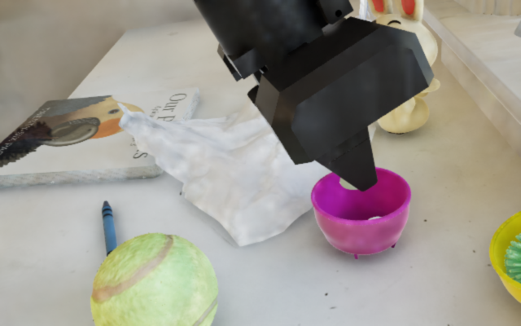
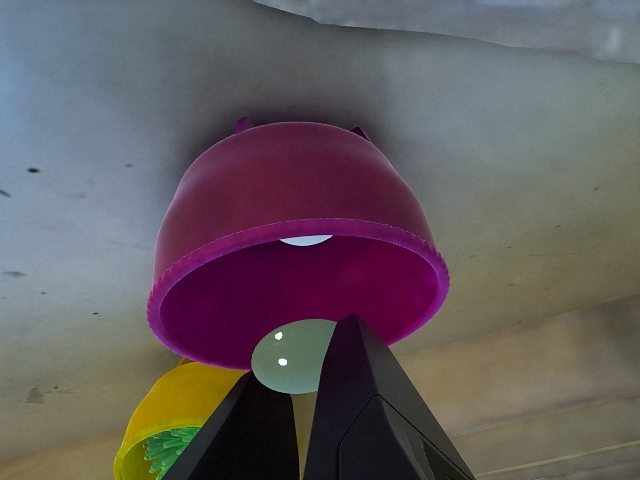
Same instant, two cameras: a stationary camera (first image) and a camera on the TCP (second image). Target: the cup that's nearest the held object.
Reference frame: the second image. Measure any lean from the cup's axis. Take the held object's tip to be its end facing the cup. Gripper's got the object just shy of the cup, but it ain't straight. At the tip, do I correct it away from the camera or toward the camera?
Toward

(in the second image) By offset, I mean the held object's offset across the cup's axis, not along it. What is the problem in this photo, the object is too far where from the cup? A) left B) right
A

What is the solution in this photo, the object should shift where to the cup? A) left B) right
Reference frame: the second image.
B

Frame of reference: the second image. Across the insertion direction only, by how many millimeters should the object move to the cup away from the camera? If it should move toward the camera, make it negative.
+0.7 mm

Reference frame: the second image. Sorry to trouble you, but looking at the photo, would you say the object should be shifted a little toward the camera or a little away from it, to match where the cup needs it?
away

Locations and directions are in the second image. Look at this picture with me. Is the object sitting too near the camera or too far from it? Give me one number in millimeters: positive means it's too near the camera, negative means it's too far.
+0.7 mm

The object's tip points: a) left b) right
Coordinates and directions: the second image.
a
